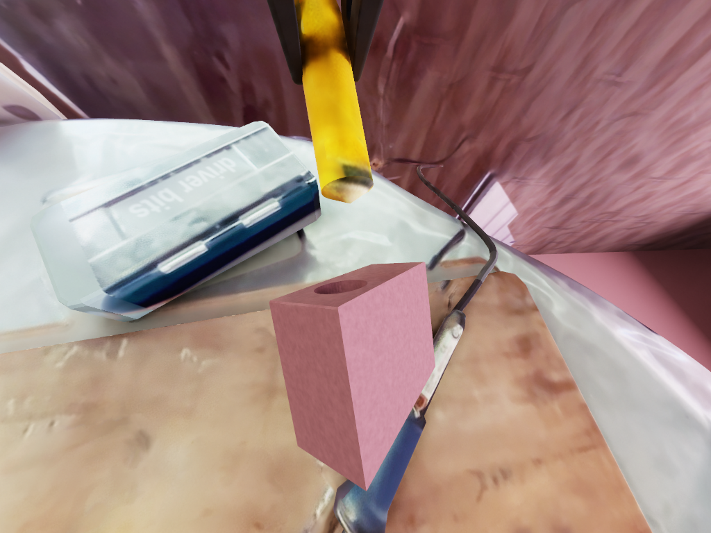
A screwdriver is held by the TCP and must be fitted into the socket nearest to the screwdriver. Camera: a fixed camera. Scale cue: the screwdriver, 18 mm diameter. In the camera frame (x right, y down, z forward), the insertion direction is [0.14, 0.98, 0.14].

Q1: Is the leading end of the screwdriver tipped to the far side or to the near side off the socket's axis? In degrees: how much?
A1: 13° to the near side
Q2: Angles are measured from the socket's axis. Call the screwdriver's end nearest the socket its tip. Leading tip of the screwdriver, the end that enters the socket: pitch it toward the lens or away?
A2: Away
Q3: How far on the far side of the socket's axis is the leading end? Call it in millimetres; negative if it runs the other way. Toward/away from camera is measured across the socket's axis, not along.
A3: 1.1
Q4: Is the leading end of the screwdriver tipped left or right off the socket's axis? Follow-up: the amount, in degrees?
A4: 2° right
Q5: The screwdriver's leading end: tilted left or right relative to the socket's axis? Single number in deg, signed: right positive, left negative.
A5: 2
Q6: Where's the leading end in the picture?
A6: [350, 203]
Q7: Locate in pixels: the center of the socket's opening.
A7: [340, 286]
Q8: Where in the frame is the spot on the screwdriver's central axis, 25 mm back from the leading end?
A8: [337, 134]
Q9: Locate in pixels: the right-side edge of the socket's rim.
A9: [367, 282]
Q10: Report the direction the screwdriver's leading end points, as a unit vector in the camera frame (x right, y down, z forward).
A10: [0.17, 0.98, -0.08]
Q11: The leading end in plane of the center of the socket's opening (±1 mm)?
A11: No
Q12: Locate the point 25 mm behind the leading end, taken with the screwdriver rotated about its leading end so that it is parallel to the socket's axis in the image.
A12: [339, 125]
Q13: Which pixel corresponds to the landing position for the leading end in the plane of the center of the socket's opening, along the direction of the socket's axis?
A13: [361, 282]
